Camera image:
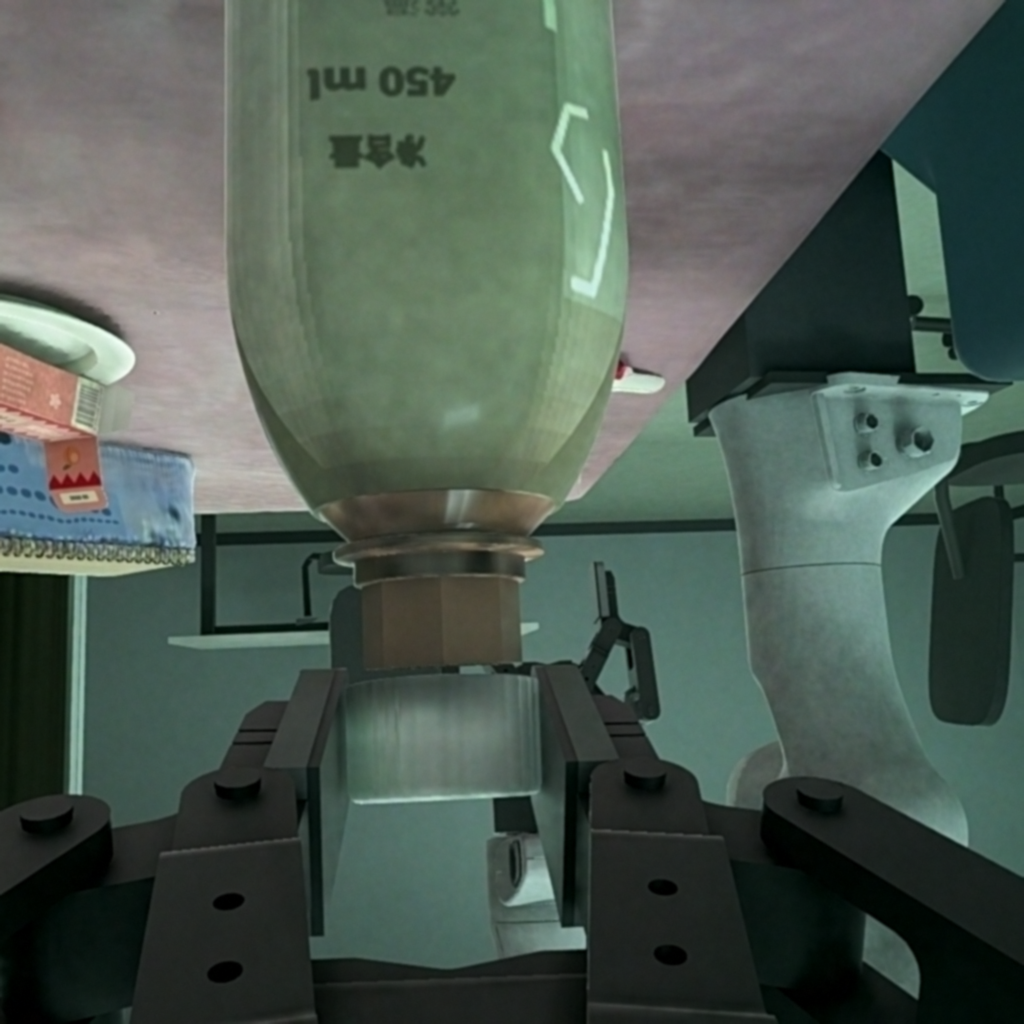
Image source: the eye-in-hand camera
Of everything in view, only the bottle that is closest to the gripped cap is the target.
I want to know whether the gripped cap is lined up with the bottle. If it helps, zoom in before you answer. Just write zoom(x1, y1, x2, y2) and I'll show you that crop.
zoom(320, 560, 630, 870)
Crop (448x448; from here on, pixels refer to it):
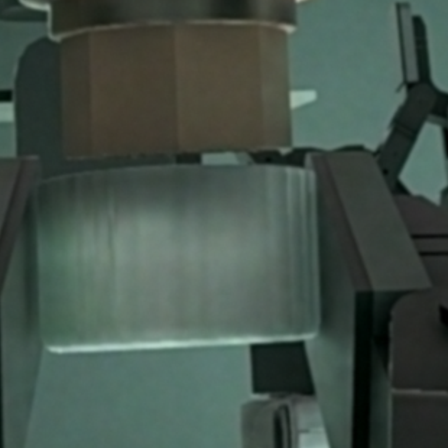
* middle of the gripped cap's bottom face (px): (177, 180)
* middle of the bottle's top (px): (179, 153)
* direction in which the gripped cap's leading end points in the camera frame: [-0.05, -0.96, 0.26]
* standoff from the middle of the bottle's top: 2.7 mm
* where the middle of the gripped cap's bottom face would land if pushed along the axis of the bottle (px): (177, 153)
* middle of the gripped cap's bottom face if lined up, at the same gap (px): (180, 180)
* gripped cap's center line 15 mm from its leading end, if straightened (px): (182, 330)
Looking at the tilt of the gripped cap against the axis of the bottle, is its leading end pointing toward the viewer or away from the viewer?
away
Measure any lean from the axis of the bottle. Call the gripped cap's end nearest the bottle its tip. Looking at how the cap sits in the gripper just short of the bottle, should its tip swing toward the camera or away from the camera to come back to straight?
Its tip should swing 6° toward the camera.
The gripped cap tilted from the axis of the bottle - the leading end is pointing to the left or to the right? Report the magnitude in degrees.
0°
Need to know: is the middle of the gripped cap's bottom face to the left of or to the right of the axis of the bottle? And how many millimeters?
left, 0.2 mm
